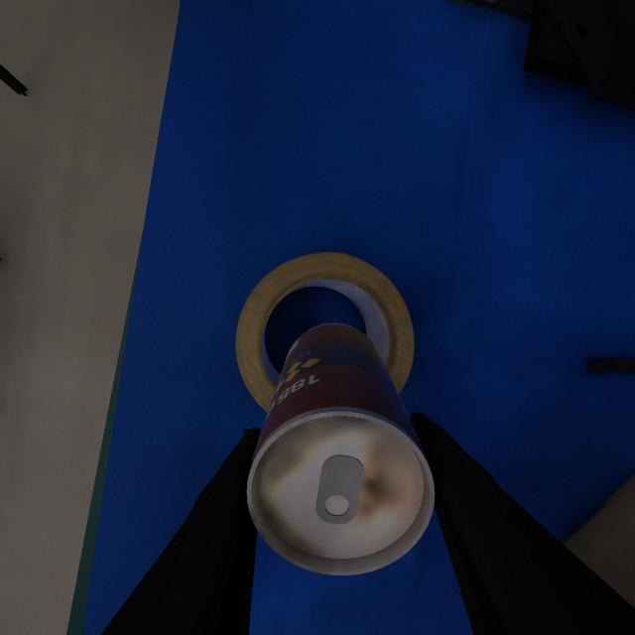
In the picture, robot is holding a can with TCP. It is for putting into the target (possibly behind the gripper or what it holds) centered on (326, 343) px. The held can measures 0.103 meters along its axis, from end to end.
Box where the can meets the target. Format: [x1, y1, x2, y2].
[150, 260, 500, 610]
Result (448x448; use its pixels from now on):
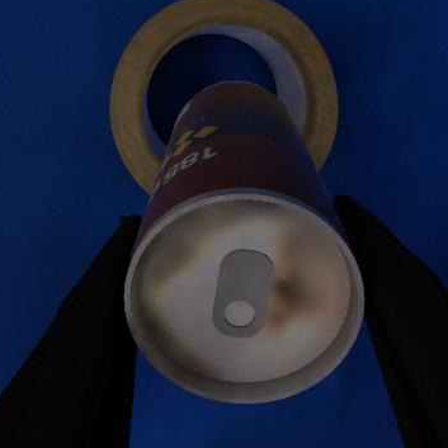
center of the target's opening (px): [226, 106]
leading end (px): [235, 137]
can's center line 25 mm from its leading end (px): [236, 160]
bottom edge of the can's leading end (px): [234, 191]
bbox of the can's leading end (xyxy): [176, 80, 293, 191]
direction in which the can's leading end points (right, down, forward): [0.03, -0.21, 0.98]
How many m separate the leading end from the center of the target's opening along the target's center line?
Hard to tell from nearly end-on: about 0.005 to 0.027 m. A side view would settle it.
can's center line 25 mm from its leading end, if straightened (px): [245, 147]
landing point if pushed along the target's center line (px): [229, 132]
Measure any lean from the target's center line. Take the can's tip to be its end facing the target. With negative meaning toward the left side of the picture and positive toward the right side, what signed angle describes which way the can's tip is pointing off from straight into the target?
+8°
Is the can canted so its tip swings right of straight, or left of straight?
Right
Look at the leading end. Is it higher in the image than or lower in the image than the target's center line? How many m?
lower, 0.012 m
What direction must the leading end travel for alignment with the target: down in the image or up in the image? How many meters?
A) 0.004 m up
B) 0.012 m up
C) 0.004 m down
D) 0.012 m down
B
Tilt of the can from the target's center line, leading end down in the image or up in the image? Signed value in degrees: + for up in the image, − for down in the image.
11
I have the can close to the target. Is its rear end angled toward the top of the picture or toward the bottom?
Bottom
